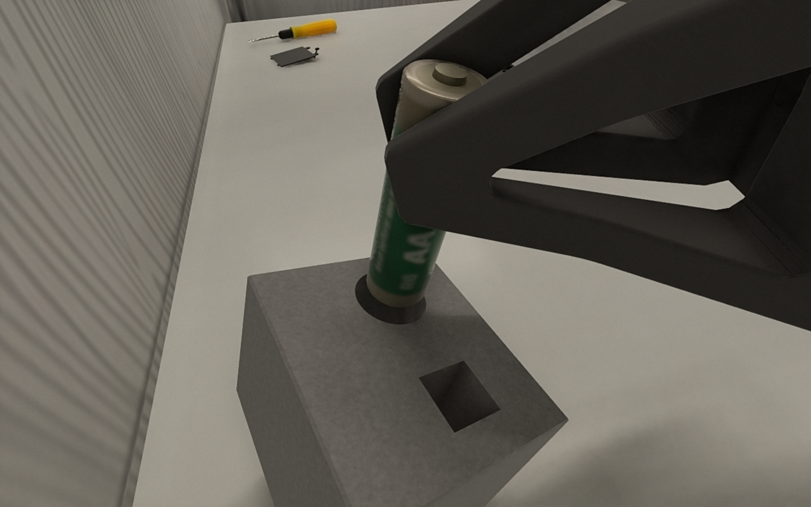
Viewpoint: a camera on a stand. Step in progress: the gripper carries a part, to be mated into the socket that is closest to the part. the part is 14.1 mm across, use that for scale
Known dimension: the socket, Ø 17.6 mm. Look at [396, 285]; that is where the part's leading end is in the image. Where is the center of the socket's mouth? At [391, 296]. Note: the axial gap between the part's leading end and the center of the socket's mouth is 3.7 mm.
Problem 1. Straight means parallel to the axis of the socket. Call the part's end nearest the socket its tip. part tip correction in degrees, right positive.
-4
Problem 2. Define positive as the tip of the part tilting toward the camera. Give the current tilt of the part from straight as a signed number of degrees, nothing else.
-10
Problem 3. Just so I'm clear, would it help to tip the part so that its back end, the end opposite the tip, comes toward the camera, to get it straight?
No
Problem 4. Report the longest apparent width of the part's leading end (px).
60 px
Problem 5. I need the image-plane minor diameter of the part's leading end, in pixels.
46 px
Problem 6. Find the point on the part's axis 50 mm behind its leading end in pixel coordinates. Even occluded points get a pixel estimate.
[451, 71]
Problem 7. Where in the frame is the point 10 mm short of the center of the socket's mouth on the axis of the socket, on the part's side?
[403, 264]
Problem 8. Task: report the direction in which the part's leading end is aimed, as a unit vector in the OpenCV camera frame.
[-0.18, 0.69, 0.70]
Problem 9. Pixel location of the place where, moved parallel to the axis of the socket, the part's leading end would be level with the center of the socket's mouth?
[391, 296]
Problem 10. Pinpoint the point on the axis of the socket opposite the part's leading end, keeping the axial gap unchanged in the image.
[395, 285]
